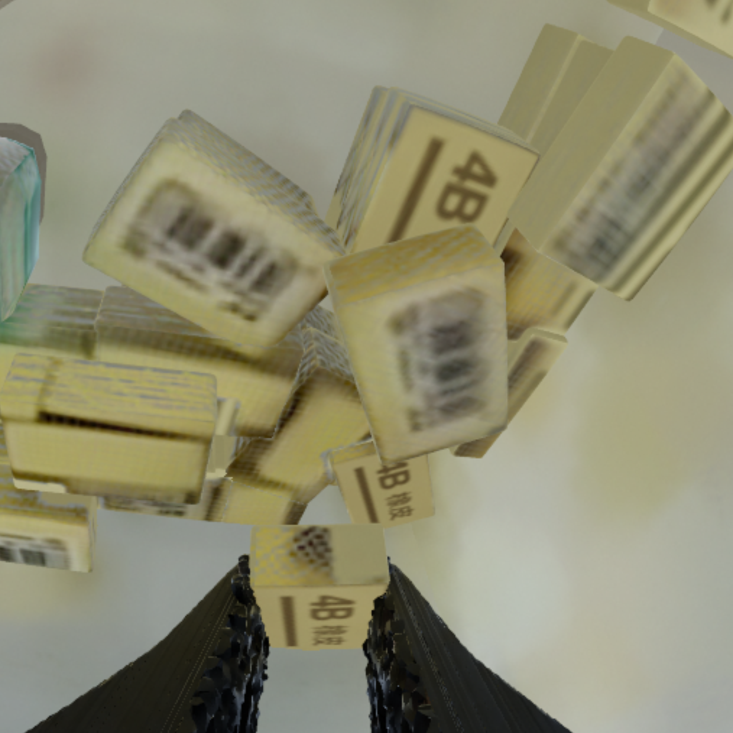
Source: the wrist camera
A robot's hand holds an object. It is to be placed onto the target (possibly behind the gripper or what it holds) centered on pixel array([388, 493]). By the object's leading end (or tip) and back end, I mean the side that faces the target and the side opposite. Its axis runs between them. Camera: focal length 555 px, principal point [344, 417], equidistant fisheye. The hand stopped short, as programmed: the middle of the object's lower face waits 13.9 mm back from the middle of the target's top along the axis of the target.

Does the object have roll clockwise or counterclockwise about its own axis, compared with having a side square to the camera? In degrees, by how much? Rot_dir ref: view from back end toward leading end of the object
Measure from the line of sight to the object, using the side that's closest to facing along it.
clockwise, 1°
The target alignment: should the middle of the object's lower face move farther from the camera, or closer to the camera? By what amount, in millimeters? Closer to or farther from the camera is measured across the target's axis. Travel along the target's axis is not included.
farther, 2.2 mm
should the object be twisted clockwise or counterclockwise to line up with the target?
counterclockwise
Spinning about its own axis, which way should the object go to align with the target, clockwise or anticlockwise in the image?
It should go anticlockwise.
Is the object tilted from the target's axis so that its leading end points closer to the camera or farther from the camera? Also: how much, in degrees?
closer, 1°
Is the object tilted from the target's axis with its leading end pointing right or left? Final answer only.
right
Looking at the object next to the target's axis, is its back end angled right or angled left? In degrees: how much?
left, 7°
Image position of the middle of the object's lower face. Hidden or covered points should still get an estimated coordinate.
[316, 566]
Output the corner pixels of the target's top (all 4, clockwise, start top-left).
[328, 464], [427, 437], [437, 516], [356, 538]
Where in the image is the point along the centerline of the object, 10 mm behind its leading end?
[318, 618]
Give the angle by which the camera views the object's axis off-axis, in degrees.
64°
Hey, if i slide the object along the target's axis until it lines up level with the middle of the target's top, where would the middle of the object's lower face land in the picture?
[306, 504]
